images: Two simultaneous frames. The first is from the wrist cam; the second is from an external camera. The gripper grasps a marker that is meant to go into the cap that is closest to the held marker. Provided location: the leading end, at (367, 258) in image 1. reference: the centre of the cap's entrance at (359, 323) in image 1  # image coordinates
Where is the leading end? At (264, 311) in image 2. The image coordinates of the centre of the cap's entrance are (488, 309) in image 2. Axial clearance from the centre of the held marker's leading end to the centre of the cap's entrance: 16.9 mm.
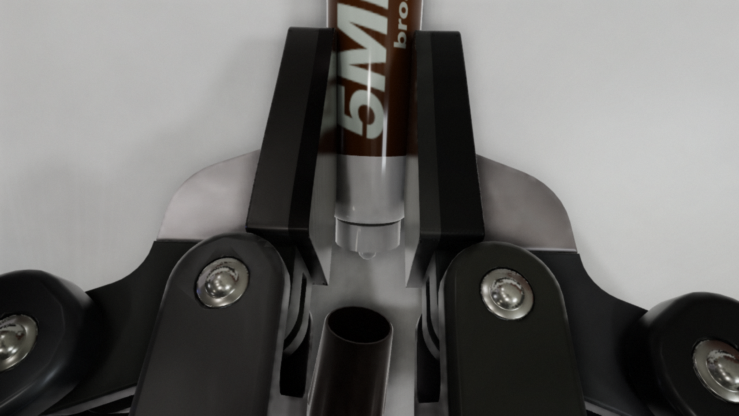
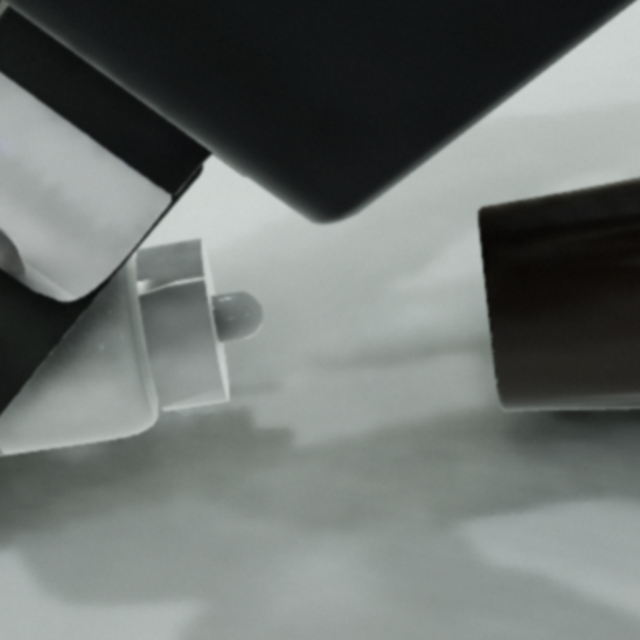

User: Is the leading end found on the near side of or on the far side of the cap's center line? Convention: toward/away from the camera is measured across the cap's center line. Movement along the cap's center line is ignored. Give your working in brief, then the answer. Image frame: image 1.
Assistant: Image 1: leading end at (367, 258), cap at (359, 323)
Image 2: leading end at (264, 311), cap at (488, 309)
Let g be the gap along the axis, d the offset away from image 1's camera, and s the offset to the right in image 1
s ≈ -0.4 mm
In image 1 it looks 13.2 mm out along the axis: 0.85 g + 0.53 d = 13.2
In image 2 it looks -1.7 mm across the axis (down is positive): 0.9 d - 0.43 s = -1.7
Solving: g = 16.8 mm, d = -2.1 mm
So: near side

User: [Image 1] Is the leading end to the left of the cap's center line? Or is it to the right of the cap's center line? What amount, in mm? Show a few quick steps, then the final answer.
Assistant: Leading end at (367, 258), cap at (359, 323)
Gap along the axis ≈ 16.9 mm
Pushed straight in, it lands at (356, 328)
Its miss has a component of 1.8 px left
Scale that way ≈ 4.41 px/mm
Offset = 1.8 / 4.41 = 0.4 mm
So: 0.4 mm left

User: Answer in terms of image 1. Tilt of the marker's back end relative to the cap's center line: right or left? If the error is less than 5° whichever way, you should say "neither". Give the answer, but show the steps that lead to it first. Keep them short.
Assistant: Leading end at (367, 258)
30 mm back along its center line: (371, 112)
If it were straight, that would be at (389, 114)
The difference has a component of 18.0 px left
At about 5.2 px/mm, that's 18.0 / 5.2 = 3.5 mm
Its back end leans asin(3.5 / 30) = 7° that way, so its leading end points right
So: left

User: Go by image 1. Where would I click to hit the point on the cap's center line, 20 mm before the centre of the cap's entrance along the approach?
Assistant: (371, 242)

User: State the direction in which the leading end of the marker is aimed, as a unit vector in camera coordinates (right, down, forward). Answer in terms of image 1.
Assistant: [-0.03, 0.97, 0.24]

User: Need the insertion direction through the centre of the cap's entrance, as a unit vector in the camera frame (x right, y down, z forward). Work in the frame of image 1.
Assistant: [-0.14, 0.96, 0.25]

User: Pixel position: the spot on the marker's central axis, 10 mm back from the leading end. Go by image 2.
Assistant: (140, 331)

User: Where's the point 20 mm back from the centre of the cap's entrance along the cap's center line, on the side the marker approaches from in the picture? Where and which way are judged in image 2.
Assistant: (230, 336)

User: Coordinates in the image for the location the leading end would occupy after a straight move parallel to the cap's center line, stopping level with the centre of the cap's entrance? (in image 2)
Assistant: (486, 286)

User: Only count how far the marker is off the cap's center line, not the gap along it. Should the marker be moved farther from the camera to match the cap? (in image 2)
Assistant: Yes

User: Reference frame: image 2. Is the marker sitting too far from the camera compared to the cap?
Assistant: No
